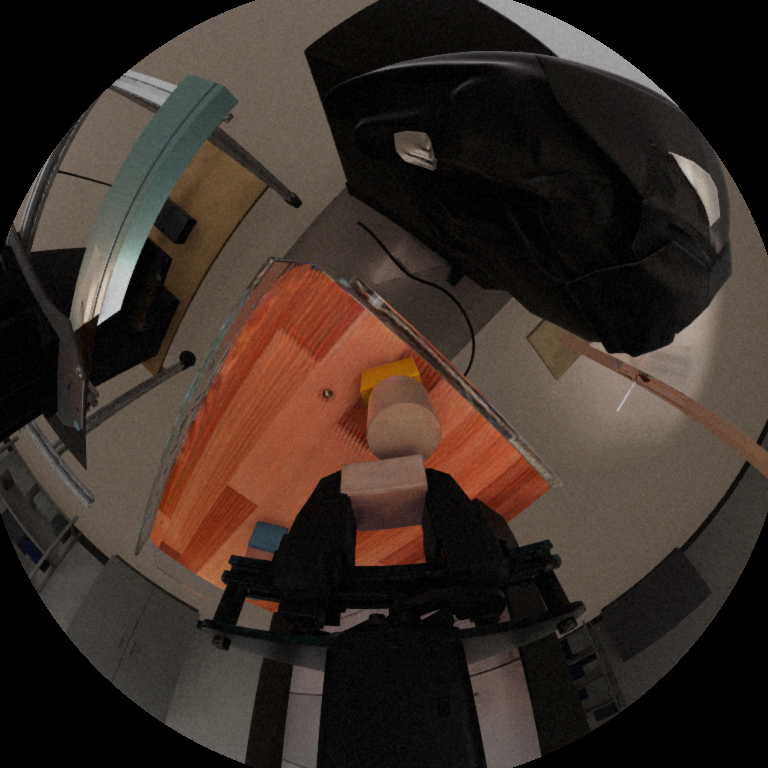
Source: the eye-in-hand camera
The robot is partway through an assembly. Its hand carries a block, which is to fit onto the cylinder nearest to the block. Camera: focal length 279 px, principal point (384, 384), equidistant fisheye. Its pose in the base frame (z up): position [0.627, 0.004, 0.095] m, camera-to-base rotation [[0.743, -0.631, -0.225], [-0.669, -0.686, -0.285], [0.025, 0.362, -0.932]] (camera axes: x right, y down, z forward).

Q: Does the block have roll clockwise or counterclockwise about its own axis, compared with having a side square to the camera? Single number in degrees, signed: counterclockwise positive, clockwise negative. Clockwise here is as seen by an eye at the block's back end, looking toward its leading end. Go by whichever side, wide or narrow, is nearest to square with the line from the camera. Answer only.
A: +6
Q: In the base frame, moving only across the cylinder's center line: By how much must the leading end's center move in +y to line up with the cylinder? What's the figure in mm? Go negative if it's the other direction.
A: +9.1
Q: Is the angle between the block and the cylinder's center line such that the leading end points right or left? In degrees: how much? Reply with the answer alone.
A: 0°
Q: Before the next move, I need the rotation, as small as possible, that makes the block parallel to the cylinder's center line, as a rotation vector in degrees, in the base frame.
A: [-10, 7, 0]
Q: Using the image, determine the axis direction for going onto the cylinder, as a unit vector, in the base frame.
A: [0.00, 0.00, -1.00]
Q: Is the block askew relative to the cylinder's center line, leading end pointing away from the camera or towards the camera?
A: Towards
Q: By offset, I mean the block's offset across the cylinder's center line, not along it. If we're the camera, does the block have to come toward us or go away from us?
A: toward us
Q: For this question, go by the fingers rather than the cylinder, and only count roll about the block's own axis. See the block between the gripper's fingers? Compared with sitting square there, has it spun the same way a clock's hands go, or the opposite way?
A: It has spun the opposite way to a clock's hands, by 6°.
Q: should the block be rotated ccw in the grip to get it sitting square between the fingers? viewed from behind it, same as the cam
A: no
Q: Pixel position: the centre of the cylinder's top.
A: (404, 437)
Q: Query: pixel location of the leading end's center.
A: (386, 481)
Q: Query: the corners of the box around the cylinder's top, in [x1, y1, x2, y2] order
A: [366, 403, 442, 466]
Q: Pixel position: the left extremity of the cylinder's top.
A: (366, 441)
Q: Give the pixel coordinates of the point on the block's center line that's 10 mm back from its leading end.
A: (388, 502)
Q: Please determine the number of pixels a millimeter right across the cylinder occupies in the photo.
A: 2.6
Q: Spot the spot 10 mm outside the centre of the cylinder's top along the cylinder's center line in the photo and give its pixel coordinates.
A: (407, 452)
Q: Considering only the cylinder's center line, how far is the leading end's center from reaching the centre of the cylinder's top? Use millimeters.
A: 4.3 mm
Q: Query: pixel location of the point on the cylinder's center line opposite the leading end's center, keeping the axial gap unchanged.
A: (405, 443)
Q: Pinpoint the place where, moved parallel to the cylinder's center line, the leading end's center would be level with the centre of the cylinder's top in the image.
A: (386, 474)
